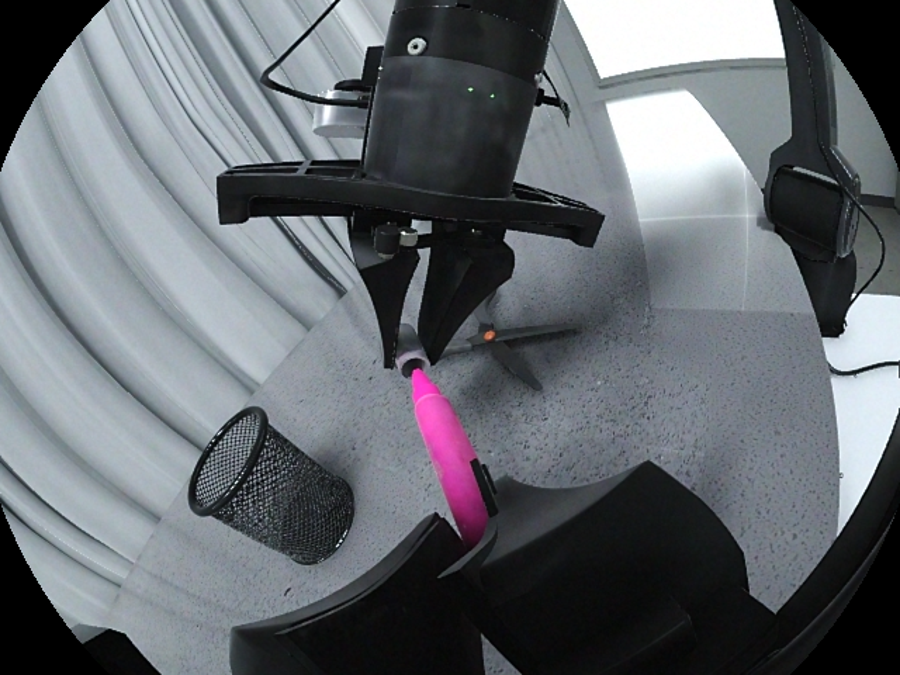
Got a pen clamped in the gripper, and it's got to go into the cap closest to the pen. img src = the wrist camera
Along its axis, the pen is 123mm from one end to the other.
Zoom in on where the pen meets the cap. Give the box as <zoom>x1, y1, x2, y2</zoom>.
<zoom>320, 310, 470, 460</zoom>
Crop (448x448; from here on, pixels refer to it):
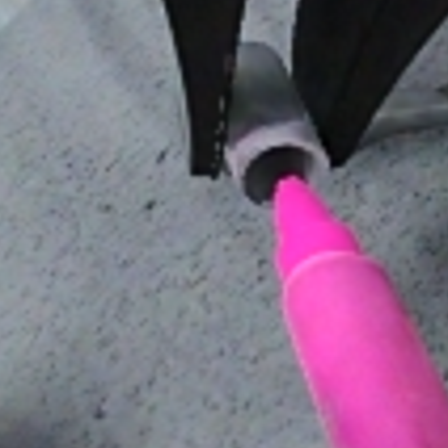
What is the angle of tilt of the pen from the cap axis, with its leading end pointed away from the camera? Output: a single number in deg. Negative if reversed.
-2
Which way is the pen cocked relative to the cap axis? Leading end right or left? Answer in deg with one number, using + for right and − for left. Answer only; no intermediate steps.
0
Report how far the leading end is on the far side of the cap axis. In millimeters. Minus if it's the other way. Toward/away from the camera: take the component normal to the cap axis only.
-2.2
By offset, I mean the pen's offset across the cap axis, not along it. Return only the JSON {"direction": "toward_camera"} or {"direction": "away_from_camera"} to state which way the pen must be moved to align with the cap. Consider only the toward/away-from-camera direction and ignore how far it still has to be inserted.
{"direction": "away_from_camera"}
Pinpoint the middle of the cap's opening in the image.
(281, 177)
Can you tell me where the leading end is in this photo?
(286, 180)
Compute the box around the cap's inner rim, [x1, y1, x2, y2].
[242, 144, 320, 209]
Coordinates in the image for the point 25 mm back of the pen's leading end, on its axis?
(332, 291)
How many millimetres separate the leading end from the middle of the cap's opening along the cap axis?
4.0 mm
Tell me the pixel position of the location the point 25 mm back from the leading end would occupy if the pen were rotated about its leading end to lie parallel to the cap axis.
(330, 287)
